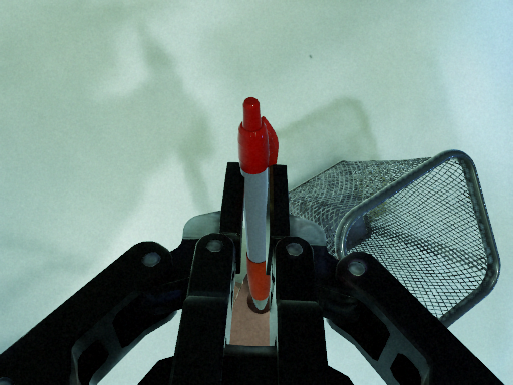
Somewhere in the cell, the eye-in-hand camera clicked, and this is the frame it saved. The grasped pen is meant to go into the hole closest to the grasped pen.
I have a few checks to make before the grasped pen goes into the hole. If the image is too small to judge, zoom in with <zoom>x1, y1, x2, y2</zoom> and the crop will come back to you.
<zoom>220, 250, 330, 360</zoom>
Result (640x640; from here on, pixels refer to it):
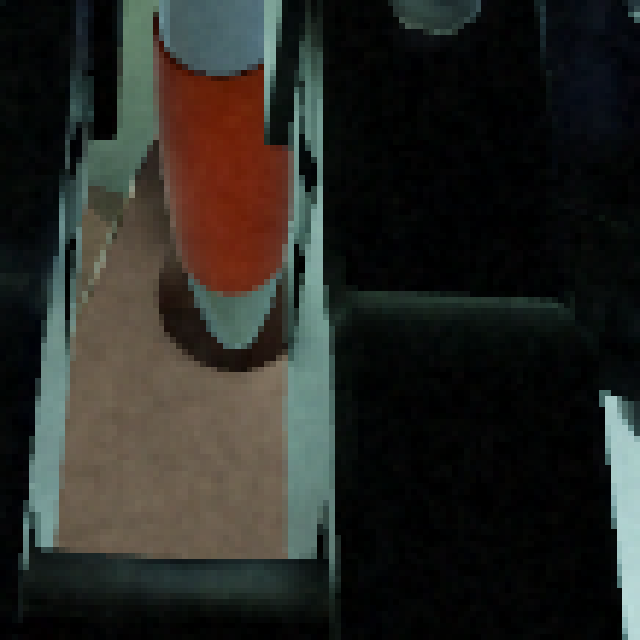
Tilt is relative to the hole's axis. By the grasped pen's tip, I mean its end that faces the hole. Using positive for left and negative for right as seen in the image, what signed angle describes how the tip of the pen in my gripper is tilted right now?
-12°
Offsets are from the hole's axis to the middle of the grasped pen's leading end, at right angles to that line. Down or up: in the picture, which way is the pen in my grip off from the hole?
down
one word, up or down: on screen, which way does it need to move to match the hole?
up
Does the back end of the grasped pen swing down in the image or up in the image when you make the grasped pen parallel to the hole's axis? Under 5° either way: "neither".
down
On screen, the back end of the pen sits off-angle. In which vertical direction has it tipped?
Up
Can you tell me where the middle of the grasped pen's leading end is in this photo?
(236, 329)
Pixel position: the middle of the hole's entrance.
(231, 296)
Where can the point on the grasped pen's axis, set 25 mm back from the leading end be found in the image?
(230, 204)
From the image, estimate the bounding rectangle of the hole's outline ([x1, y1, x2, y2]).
[156, 222, 306, 371]
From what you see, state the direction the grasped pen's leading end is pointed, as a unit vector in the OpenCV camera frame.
[0.03, 0.65, 0.76]
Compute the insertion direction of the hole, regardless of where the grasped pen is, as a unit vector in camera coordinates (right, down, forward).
[-0.18, 0.51, 0.84]
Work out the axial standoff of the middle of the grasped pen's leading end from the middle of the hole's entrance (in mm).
2
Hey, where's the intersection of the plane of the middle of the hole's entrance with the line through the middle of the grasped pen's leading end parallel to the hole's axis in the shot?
(232, 335)
